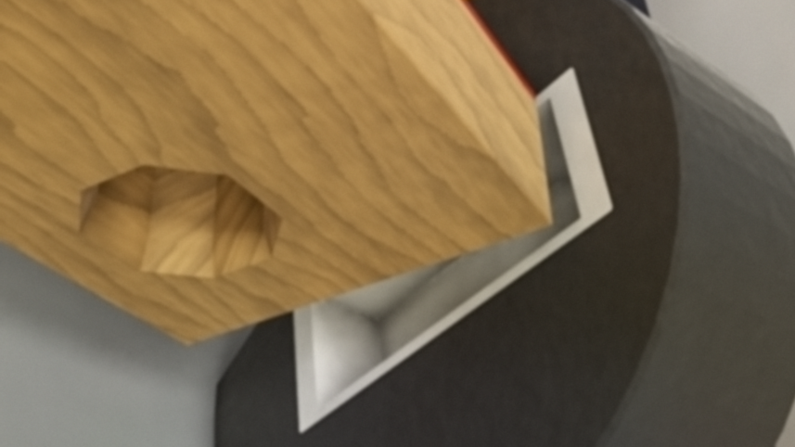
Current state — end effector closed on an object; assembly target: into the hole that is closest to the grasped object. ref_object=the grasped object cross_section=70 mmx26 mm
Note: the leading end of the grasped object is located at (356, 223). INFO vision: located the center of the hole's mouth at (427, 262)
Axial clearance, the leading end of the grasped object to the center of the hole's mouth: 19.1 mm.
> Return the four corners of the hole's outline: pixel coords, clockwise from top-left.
(310, 296), (550, 96), (581, 217), (317, 409)
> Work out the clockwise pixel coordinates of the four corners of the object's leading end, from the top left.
(197, 222), (535, 94), (553, 225), (187, 346)
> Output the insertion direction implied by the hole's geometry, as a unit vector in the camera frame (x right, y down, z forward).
[0.73, 0.32, 0.61]
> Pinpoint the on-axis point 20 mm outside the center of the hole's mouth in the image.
(339, 226)
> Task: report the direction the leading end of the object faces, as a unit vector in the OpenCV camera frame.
[0.45, 0.45, 0.77]
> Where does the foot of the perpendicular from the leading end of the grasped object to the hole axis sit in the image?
(343, 228)
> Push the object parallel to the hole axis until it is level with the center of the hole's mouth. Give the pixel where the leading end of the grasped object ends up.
(440, 258)
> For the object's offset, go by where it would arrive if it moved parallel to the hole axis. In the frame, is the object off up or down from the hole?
up
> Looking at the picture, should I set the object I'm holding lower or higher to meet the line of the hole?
lower
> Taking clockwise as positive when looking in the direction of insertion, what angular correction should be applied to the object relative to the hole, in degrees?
-6°
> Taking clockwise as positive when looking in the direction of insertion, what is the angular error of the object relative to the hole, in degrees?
6°
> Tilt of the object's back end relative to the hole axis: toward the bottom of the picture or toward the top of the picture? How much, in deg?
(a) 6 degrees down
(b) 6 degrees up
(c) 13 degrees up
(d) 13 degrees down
c
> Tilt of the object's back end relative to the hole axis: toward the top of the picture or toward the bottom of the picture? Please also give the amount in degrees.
13 degrees up
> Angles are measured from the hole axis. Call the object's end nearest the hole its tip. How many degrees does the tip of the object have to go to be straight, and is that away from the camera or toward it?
16°, toward the camera
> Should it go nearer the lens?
No
